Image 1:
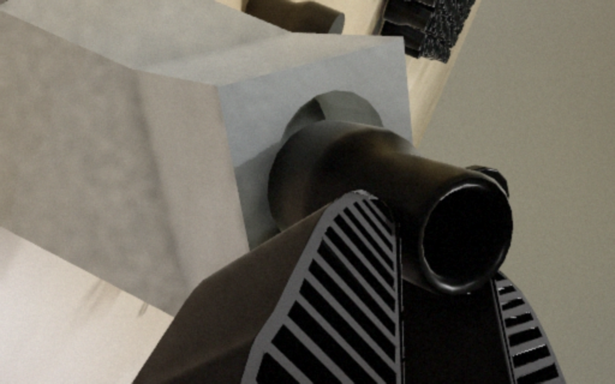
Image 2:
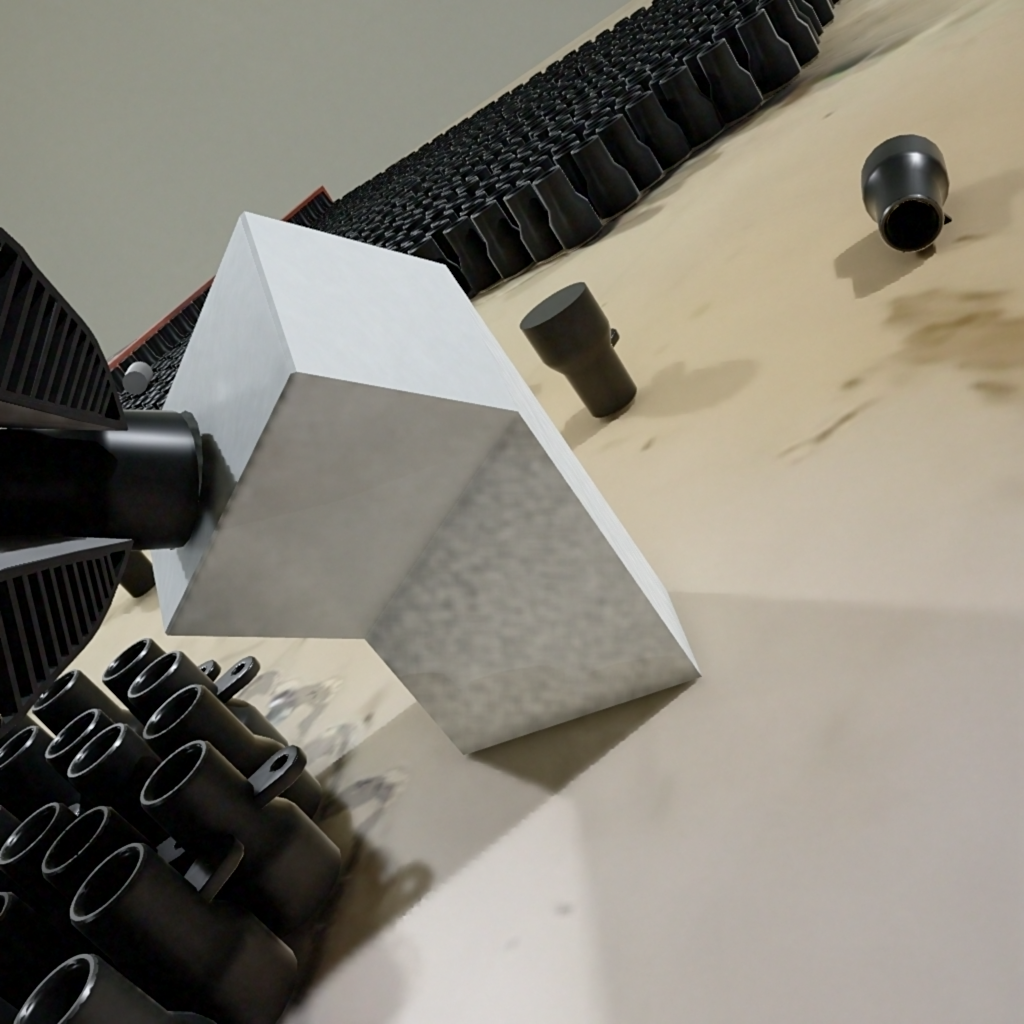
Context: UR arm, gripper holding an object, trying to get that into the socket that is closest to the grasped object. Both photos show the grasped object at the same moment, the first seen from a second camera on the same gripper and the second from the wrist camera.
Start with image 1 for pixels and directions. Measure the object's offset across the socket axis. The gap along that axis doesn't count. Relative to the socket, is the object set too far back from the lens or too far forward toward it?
Too far forward toward the lens, 1.3 mm.
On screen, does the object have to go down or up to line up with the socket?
Up
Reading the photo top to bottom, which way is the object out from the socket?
Toward the bottom
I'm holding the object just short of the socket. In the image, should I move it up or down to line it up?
up
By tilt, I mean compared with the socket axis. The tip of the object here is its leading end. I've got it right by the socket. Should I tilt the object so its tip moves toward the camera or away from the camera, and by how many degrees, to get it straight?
Tip toward the camera, 7°
